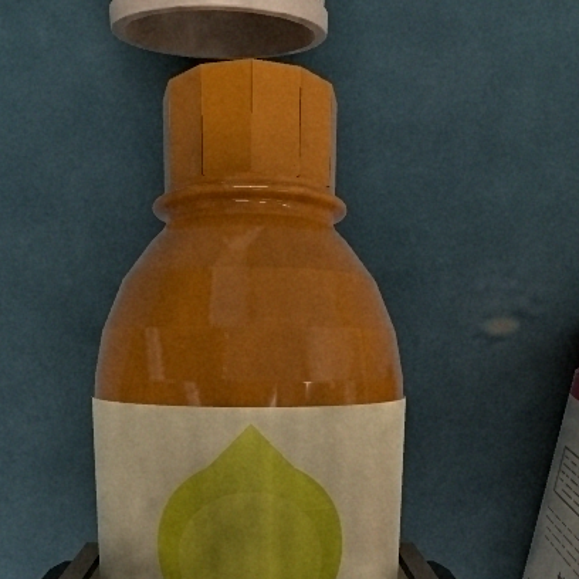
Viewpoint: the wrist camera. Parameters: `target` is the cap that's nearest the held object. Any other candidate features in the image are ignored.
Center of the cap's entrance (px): (220, 37)
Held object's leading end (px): (250, 101)
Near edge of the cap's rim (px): (217, 9)
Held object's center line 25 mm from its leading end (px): (250, 230)
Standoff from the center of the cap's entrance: 10.6 mm
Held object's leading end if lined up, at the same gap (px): (221, 100)
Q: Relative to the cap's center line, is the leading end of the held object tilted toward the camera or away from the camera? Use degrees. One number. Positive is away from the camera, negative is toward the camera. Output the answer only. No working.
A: +14.3
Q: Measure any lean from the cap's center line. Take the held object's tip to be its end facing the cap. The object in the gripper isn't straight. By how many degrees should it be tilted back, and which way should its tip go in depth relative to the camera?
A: 14.3°, tip toward the camera
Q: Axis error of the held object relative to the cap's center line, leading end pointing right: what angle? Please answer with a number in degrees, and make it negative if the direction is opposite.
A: +0.4
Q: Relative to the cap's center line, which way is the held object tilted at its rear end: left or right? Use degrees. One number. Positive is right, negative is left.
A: -0.4
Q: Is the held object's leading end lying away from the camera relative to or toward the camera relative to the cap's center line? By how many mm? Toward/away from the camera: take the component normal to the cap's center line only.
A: 1.4 mm away
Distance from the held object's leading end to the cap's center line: 6.0 mm
